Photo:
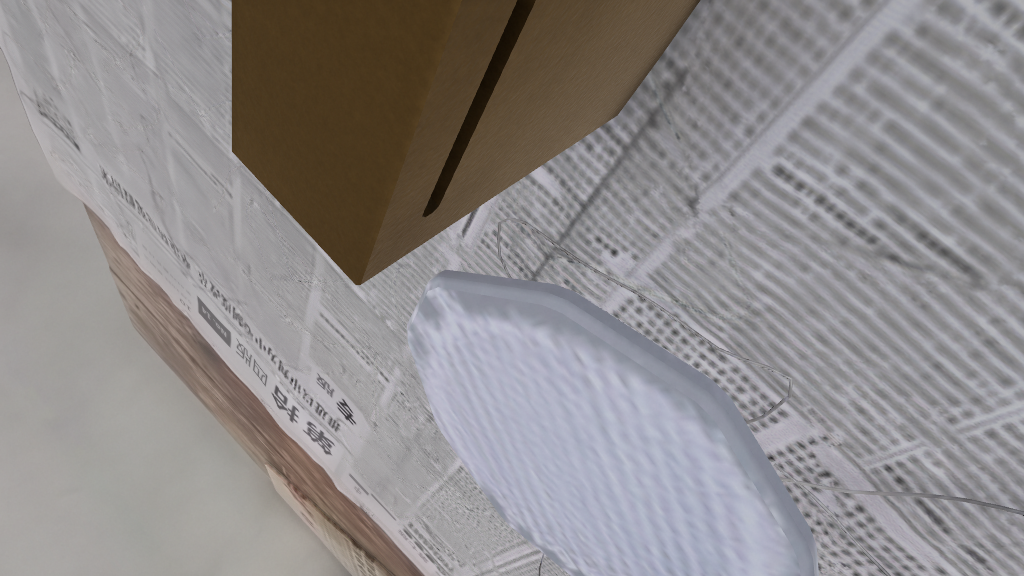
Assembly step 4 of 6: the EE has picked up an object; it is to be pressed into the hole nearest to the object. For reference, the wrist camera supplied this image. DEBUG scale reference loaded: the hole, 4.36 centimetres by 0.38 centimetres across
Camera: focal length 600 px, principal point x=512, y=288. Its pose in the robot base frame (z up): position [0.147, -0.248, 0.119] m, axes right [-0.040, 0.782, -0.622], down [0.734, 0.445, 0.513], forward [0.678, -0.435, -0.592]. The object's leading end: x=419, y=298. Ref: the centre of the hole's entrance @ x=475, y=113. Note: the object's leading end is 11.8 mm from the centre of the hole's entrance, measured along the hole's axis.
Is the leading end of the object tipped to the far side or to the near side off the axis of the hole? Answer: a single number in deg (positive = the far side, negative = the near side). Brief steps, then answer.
Leading end at x=419, y=298
30 mm back along its center line: x=595, y=489
If it were straight, that would be at x=597, y=487
The difference has a component of 0.7 px to the far side
At about 2.42 px/mm, that's 0.7 / 2.42 = 0.3 mm
Its back end leans asin(0.3 / 30) = 1° that way, so its leading end points to the near side
Final answer: -1
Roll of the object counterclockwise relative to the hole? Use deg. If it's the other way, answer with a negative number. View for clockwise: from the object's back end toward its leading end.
+1
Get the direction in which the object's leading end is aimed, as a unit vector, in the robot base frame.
[-0.44, -0.90, 0.00]
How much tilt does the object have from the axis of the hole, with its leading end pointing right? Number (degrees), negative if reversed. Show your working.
Leading end at x=419, y=298
30 mm back along its center line: x=595, y=489
If it were straight, that would be at x=597, y=487
The difference has a component of 3.0 px left
At about 8.74 px/mm, that's 3.0 / 8.74 = 0.3 mm
Its back end leans asin(0.3 / 30) = 1° that way, so its leading end points right
Final answer: +1
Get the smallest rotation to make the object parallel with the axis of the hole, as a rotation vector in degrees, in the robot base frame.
[0, 0, 1]
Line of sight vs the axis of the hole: 70 degrees
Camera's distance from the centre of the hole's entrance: 7.6 cm
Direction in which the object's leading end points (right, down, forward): [-0.68, -0.72, 0.09]
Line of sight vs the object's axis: 79 degrees
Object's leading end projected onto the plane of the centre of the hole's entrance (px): x=354, y=228
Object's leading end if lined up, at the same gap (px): x=542, y=180
